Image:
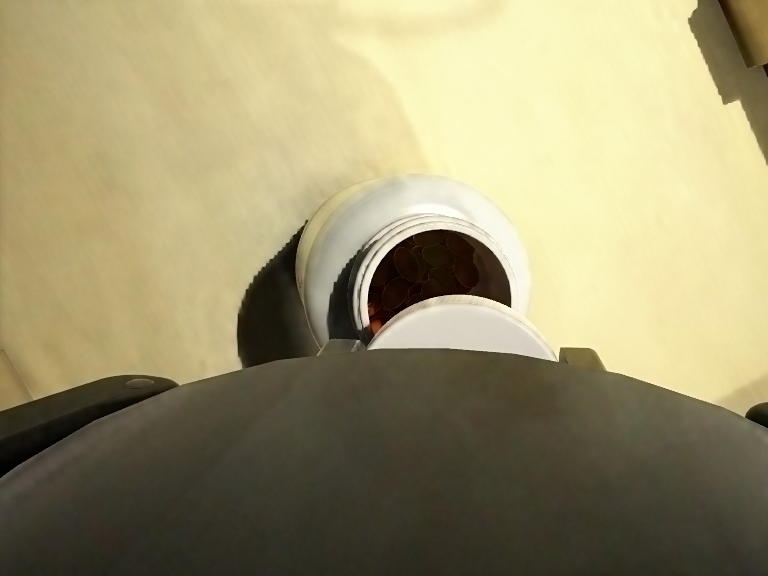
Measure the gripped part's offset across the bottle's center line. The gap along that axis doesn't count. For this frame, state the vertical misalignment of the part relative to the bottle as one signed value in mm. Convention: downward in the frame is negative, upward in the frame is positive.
-15.9 mm

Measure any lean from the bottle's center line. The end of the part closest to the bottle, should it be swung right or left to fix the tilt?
It should be swung left.

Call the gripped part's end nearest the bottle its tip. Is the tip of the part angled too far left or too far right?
Too far right
